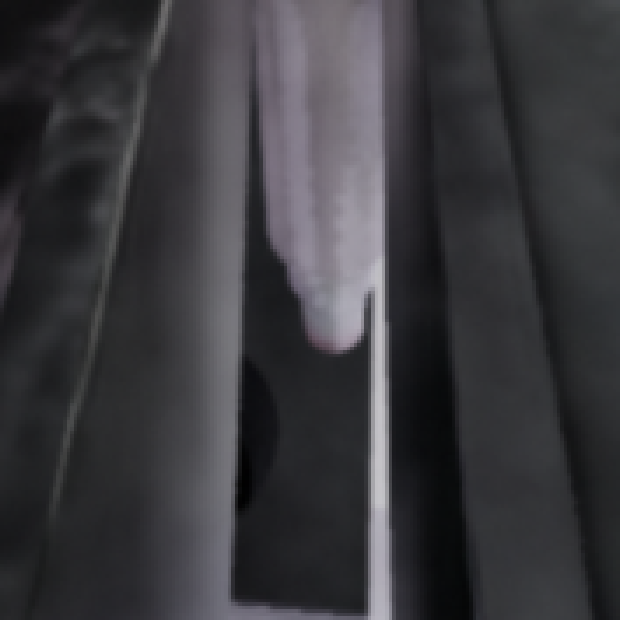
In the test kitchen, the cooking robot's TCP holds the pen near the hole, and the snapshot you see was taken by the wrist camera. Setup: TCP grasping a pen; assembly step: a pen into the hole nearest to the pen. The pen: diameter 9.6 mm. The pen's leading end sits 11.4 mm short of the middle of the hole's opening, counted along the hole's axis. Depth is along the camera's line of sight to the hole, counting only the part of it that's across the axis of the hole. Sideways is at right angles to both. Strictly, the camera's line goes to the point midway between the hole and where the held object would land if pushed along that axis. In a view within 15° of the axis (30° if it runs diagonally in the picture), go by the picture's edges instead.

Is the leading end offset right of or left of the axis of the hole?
right
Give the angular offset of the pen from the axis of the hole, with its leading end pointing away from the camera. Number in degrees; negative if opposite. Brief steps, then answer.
Leading end at (333, 336)
30 mm back along its center line: (324, 53)
If it were straight, that would be at (427, 162)
The difference has a component of 68.1 px farther from the camera
At about 12.84 px/mm, that's 68.1 / 12.84 = 5.3 mm
Its back end leans asin(5.3 / 30) = 10° that way, so its leading end points closer to the camera
Answer: -10
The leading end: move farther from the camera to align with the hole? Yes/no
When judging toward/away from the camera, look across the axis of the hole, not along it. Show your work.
Leading end at (333, 336), hole at (188, 426)
Gap along the axis ≈ 11.4 mm
Pushed straight in, it lands at (307, 384)
Its miss has a component of 94.1 px farther from the camera
Scale that way ≈ 11.87 px/mm
Offset = 94.1 / 11.87 = 7.9 mm
Answer: no
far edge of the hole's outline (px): (228, 344)
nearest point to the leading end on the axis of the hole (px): (205, 379)
